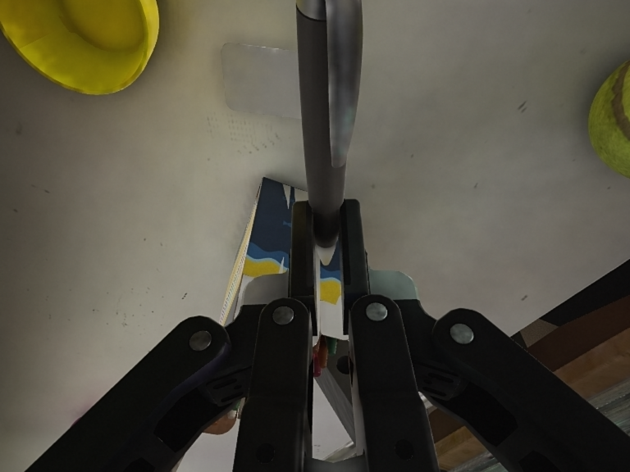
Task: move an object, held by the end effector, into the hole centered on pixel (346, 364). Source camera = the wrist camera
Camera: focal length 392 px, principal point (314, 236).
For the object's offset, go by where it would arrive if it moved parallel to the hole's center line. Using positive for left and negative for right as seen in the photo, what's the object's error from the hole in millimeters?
+12.2 mm
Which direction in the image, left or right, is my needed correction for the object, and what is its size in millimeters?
Right, 12.2 mm
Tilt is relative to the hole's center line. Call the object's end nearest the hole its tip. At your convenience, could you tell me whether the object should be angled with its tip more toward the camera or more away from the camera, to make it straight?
Toward
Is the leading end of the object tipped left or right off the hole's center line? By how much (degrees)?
1° left
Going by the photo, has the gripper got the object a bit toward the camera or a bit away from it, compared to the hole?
A bit toward the camera, 10.5 mm.
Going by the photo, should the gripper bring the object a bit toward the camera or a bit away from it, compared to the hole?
A bit away from the camera, 10.5 mm.
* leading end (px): (325, 262)
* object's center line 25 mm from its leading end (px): (325, 236)
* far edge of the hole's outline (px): (346, 355)
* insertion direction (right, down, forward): [0.02, 0.76, 0.65]
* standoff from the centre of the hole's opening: 97.1 mm
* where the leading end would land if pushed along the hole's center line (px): (325, 379)
